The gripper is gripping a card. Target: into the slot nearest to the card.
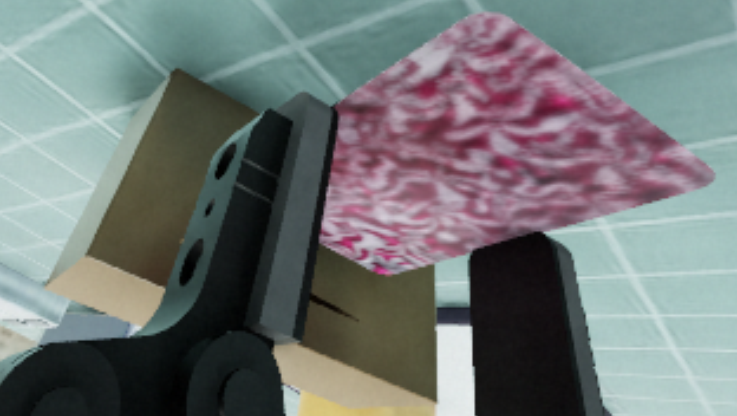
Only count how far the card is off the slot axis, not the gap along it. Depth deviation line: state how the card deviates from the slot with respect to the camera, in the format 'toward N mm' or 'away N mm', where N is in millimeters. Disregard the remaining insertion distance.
away 2.1 mm
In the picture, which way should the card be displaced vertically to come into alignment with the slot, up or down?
Down
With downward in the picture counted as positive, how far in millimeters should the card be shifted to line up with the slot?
+8.1 mm
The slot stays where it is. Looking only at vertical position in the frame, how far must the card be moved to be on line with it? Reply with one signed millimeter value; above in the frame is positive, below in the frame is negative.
-8.1 mm
